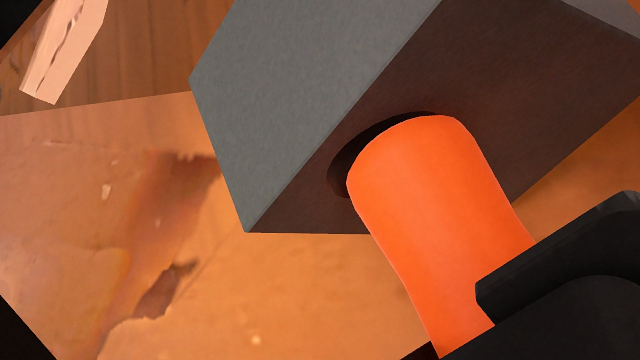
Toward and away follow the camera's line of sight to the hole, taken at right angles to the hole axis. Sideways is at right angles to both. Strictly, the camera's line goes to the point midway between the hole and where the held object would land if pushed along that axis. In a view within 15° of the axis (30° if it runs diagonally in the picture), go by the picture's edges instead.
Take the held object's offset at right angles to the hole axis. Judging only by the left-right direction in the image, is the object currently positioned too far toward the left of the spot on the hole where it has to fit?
No
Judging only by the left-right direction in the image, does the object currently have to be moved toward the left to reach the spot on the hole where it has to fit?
Yes
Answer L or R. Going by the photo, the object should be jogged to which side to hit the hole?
L
